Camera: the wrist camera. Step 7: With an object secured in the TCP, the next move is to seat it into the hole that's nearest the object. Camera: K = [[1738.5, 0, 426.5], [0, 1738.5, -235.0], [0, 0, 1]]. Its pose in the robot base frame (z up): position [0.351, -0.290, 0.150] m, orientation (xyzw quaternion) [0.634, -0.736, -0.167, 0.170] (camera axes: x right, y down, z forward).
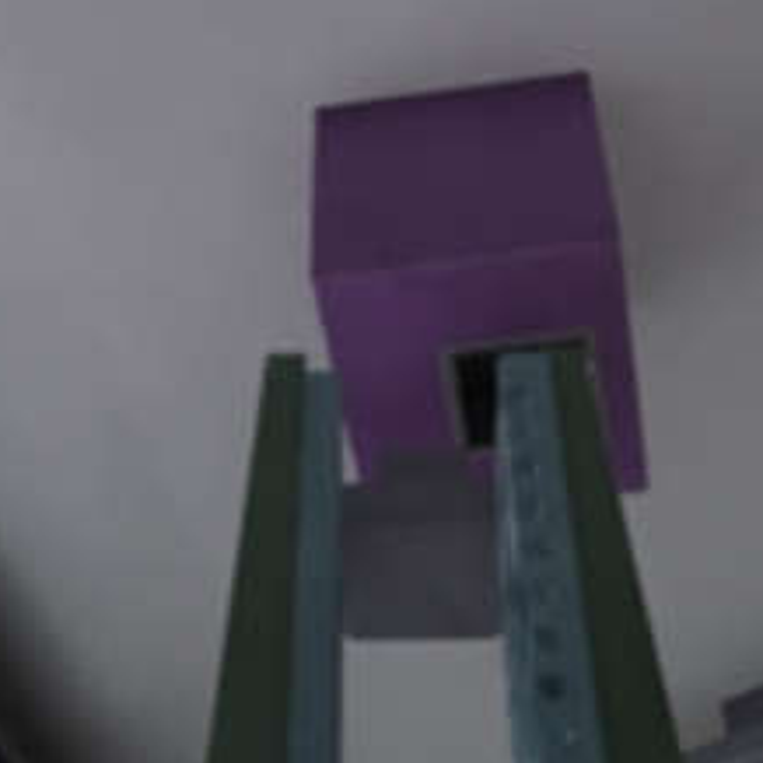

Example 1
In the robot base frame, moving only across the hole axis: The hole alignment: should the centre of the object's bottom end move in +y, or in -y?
-y
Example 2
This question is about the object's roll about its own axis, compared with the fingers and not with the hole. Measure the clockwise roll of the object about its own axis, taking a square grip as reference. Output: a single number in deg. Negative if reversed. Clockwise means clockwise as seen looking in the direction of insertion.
0.3
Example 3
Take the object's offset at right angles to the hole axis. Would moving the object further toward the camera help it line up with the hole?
Yes
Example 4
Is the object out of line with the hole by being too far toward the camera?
No
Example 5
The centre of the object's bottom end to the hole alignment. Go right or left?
Right
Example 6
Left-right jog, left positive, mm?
-10.7 mm
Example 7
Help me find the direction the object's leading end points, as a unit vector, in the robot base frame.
[-0.03, 0.00, -1.00]
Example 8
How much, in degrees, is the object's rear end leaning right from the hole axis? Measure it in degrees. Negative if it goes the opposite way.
-0.2
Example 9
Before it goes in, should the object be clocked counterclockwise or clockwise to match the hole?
counterclockwise
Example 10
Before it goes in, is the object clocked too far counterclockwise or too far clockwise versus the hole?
clockwise
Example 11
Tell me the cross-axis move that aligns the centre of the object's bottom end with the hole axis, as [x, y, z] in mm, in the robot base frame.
[0.7, -10.8, 0.0]
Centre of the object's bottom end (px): x=421, y=481
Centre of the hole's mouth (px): x=524, y=394
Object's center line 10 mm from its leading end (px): x=424, y=570
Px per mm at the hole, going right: 10.1
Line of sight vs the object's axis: 48.5°
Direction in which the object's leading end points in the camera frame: [-0.03, -0.44, 0.90]
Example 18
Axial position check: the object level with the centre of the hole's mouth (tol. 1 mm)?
No
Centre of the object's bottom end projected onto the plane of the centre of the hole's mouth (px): x=418, y=414
